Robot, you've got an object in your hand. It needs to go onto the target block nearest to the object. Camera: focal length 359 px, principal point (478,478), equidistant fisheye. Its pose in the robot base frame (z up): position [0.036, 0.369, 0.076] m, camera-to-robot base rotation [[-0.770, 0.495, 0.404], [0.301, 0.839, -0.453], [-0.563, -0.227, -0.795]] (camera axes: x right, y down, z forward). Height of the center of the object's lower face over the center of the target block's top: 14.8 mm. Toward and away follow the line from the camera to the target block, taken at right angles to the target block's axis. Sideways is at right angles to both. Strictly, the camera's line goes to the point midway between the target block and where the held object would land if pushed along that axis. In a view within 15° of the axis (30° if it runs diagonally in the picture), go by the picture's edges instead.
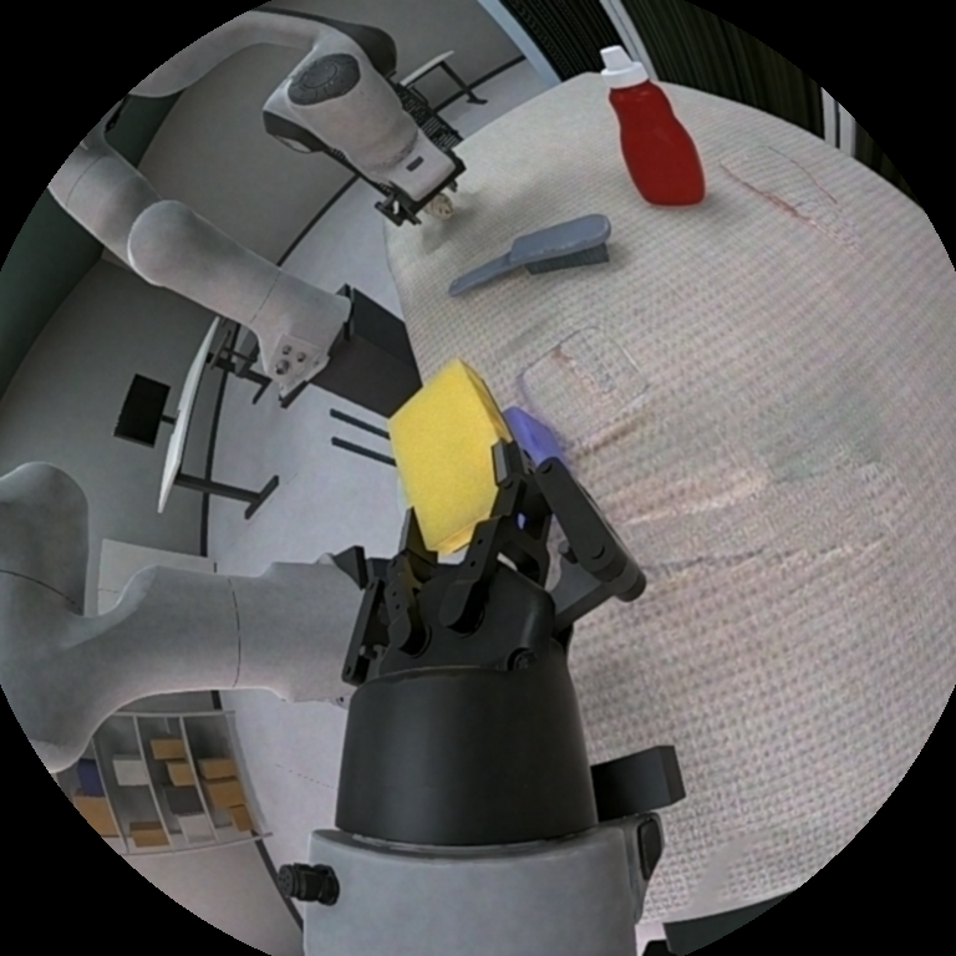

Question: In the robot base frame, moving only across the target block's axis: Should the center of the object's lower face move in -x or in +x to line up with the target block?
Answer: -x

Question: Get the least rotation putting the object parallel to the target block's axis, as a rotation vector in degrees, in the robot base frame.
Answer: [-1, -1, 0]

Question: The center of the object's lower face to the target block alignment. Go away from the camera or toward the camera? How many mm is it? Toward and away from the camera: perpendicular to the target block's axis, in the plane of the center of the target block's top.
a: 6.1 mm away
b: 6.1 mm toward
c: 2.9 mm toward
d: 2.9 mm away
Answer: b

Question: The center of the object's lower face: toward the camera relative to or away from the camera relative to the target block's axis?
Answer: away

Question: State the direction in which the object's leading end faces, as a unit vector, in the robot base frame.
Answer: [-0.01, 0.02, -1.00]

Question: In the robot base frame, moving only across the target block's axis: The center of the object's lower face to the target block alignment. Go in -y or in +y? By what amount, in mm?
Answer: 4.9 mm +y

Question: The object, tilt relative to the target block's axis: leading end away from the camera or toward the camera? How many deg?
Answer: 2° toward

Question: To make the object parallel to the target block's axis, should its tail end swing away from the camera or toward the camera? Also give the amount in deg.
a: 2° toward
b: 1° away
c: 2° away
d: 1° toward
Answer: a

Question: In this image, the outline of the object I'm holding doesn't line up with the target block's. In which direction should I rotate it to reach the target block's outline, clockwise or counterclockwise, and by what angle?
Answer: Clockwise, 3°.

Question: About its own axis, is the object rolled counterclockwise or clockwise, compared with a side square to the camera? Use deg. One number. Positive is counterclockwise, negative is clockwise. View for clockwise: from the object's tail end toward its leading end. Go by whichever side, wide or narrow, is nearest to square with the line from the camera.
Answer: -36

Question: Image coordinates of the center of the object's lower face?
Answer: (469,461)

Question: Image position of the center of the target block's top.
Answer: (489,470)

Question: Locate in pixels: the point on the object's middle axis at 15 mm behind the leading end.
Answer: (454,454)

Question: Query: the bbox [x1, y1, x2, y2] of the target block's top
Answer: [438, 402, 553, 539]

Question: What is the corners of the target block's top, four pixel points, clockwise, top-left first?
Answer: (438,455), (512,402), (553,489), (464,539)

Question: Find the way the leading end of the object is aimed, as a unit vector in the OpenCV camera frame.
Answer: [0.58, 0.24, 0.78]

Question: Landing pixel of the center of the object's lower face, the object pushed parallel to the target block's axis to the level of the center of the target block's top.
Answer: (482,467)
